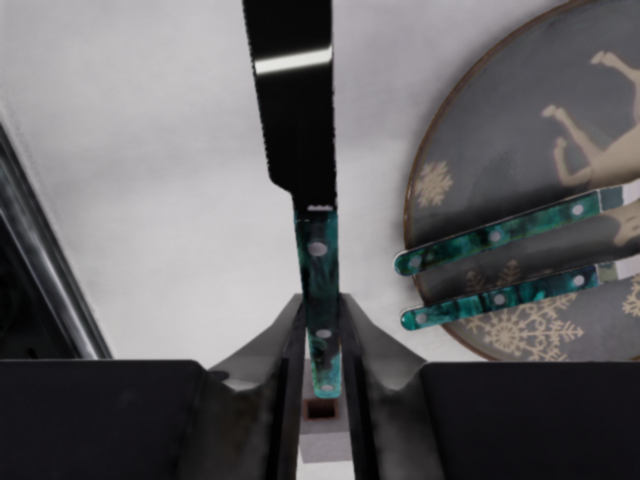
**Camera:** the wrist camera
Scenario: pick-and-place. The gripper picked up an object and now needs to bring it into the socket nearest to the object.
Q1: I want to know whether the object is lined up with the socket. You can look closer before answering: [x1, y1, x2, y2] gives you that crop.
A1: [290, 350, 390, 450]
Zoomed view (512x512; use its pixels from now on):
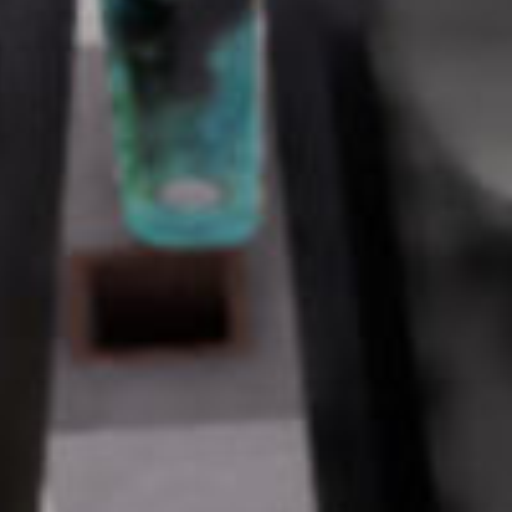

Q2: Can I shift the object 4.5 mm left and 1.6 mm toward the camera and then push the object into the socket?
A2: Not yet. Turn the object 3° counterclockwise, as seen from its tail end. Then make that move, and slide it straight in.

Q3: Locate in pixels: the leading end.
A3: (195,214)

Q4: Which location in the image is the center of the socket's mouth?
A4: (157,302)

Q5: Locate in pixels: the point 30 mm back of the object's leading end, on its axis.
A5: (185,61)

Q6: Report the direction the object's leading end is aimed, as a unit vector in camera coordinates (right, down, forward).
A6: [0.04, 0.71, 0.70]

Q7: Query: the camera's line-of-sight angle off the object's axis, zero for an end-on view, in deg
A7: 24°

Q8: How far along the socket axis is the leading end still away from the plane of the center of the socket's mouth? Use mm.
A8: 15.4 mm

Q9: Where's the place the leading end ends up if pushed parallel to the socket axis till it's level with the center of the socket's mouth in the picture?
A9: (200,281)
